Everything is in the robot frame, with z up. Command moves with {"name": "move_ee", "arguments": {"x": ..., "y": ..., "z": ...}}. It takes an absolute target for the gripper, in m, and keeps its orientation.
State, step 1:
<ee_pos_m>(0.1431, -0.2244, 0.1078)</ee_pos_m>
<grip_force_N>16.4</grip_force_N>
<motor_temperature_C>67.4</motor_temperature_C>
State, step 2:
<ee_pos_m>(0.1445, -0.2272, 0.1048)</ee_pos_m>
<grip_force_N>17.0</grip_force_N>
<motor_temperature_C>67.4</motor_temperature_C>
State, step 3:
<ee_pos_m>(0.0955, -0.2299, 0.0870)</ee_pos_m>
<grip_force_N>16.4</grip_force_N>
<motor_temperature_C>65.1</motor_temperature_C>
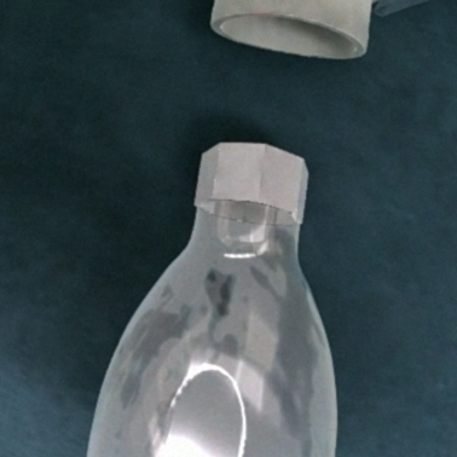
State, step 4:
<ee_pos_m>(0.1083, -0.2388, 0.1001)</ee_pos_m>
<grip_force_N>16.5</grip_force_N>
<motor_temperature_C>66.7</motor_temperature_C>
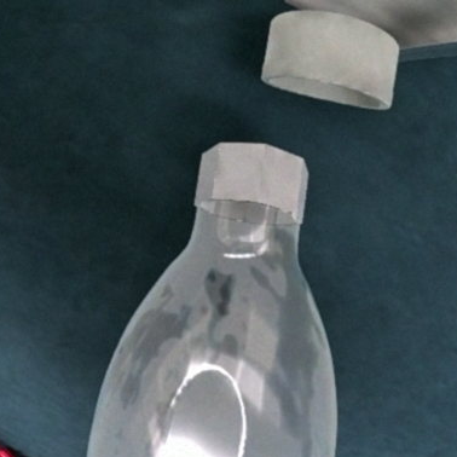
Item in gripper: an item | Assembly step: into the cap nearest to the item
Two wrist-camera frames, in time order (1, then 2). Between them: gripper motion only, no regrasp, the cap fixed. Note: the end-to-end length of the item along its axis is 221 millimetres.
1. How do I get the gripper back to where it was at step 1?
{"name": "move_ee", "arguments": {"x": 0.1431, "y": -0.2244, "z": 0.1078}}
